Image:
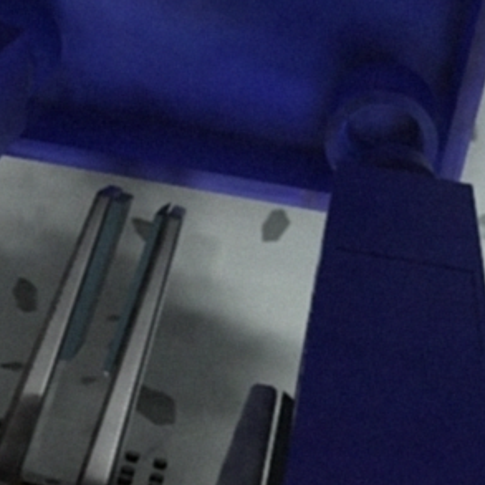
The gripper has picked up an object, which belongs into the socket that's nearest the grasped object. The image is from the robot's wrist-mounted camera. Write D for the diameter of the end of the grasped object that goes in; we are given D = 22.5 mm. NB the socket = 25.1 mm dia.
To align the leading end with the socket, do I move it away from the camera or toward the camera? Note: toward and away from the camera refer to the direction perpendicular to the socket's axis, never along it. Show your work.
Leading end at (393, 181), socket at (381, 144)
Gap along the axis ≈ 41.1 mm
Pushed straight in, it lands at (394, 116)
Its miss has a component of 28.3 px toward the camera
Scale that way ≈ 3.22 px/mm
Offset = 28.3 / 3.22 = 8.8 mm
Final answer: away
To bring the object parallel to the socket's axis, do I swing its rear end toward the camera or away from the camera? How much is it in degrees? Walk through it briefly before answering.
Leading end at (393, 181)
50 mm back along its center line: (389, 290)
If it were straight, that would be at (391, 293)
The difference has a component of 3.1 px toward the camera
At about 4.23 px/mm, that's 3.1 / 4.23 = 0.7 mm
Its rear end leans asin(0.7 / 50) = 1° that way, so its leading end points away from the camera
Final answer: 1° away
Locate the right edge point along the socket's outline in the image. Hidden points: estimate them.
(425, 145)
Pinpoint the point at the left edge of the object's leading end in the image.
(350, 179)
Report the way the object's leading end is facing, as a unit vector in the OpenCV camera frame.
[-0.04, -0.46, 0.89]
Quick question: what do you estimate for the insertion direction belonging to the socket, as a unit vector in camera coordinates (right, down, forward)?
[-0.04, -0.47, 0.88]
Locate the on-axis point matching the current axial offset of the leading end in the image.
(378, 212)
